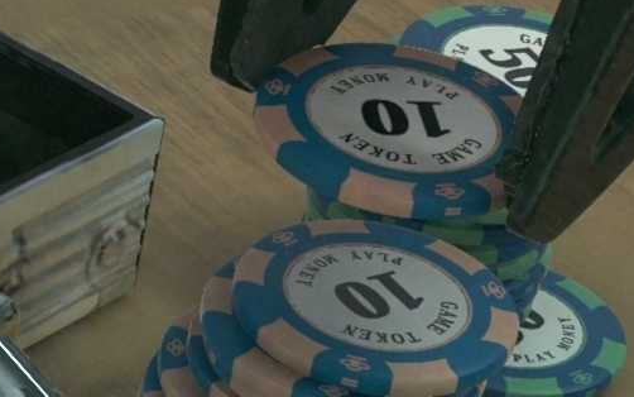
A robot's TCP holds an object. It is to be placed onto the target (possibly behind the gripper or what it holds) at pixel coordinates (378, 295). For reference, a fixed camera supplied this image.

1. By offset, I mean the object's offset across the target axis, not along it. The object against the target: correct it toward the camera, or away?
away
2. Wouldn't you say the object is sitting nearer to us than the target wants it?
Yes
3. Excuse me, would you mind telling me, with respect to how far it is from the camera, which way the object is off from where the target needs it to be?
Too near the camera
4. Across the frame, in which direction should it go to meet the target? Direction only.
right
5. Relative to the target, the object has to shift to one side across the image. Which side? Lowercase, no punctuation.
right
